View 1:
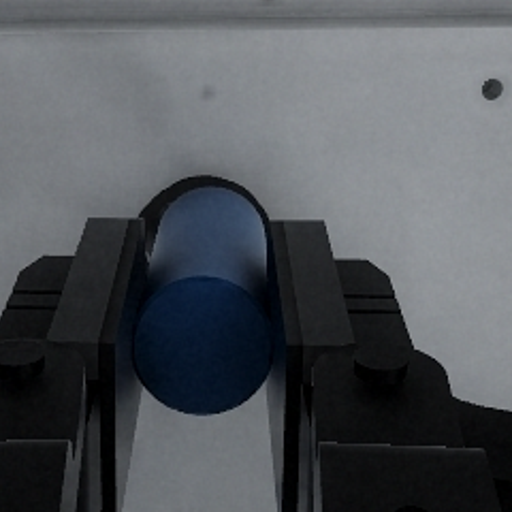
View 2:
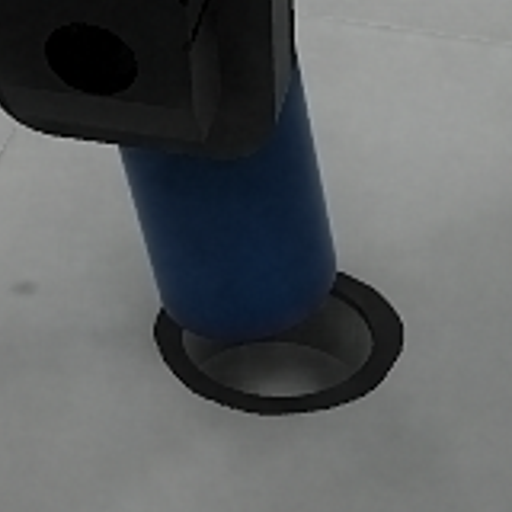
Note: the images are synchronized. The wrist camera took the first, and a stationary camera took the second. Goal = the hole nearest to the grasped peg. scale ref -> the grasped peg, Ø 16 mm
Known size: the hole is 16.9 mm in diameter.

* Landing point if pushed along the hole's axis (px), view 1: (206, 225)
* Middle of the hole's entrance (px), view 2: (277, 333)
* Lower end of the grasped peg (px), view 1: (211, 238)
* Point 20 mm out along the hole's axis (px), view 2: (284, 148)
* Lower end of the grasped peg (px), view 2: (248, 277)
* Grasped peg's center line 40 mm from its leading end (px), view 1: (204, 320)
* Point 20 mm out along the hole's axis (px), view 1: (222, 299)
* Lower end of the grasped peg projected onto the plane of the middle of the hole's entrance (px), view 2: (247, 324)
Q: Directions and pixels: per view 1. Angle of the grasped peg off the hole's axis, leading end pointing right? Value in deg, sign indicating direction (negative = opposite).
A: +6.5
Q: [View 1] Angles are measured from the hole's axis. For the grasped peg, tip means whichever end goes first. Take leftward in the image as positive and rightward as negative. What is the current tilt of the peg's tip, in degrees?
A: -6.5°
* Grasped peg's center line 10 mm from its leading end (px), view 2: (229, 197)
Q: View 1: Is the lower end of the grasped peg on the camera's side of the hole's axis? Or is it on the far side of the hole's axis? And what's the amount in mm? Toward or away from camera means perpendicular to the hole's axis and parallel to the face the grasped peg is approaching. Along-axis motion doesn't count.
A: Camera's side, 2.5 mm
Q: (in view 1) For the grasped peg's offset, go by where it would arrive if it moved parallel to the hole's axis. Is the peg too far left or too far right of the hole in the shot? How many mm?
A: Right, 1.7 mm
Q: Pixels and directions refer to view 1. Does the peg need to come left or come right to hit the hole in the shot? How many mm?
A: Left, 1.7 mm
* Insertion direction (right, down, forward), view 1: [-0.18, -0.29, 0.94]
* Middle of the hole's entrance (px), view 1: (201, 244)
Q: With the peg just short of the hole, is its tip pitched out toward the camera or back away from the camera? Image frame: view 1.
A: Back away from the camera
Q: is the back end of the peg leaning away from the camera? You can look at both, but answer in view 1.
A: no
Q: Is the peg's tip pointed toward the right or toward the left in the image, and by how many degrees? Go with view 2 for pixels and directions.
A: Toward the right, 10.2°
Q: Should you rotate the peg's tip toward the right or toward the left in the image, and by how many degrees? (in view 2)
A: Toward the left, 10.2°
